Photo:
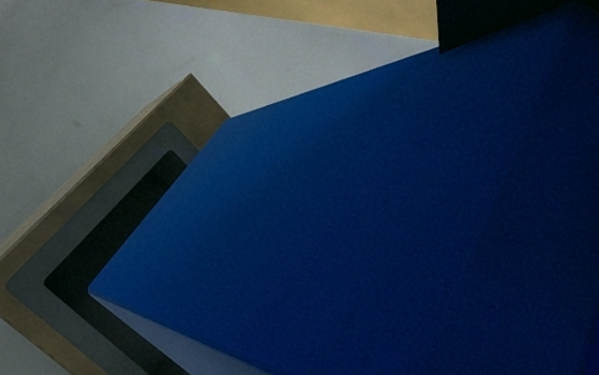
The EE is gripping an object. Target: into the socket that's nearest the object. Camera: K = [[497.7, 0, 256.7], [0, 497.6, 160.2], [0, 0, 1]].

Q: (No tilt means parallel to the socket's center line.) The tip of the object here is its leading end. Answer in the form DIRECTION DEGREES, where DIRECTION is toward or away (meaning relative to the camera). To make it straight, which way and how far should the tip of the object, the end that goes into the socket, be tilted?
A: away 3
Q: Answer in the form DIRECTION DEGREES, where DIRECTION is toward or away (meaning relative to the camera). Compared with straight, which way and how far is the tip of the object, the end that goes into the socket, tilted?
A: toward 3
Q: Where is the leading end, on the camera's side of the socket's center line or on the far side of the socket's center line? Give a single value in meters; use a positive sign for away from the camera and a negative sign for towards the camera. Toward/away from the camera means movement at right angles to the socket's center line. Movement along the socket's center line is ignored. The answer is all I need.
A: 0.0015
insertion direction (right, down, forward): [-0.51, 0.14, 0.85]
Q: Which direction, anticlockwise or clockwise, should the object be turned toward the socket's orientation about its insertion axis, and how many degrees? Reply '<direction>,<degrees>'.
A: clockwise,3
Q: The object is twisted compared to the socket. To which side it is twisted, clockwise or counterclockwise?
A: Counterclockwise
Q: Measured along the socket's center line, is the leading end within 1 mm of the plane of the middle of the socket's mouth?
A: no
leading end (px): x=240, y=267
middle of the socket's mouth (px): x=176, y=271
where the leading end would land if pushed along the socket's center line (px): x=182, y=262
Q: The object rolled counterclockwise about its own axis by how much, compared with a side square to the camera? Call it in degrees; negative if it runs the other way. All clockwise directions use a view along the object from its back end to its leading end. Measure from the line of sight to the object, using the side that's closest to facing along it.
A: -30
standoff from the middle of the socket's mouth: 0.0317 m
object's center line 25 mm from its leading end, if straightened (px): x=311, y=272
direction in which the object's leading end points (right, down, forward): [-0.55, 0.10, 0.83]
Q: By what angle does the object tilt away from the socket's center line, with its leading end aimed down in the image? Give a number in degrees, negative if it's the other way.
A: -2
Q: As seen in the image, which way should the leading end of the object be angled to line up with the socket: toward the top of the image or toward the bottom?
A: bottom
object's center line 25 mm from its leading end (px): x=317, y=278
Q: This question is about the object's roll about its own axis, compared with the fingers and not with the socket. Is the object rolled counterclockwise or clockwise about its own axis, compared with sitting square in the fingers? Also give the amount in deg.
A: 11° clockwise
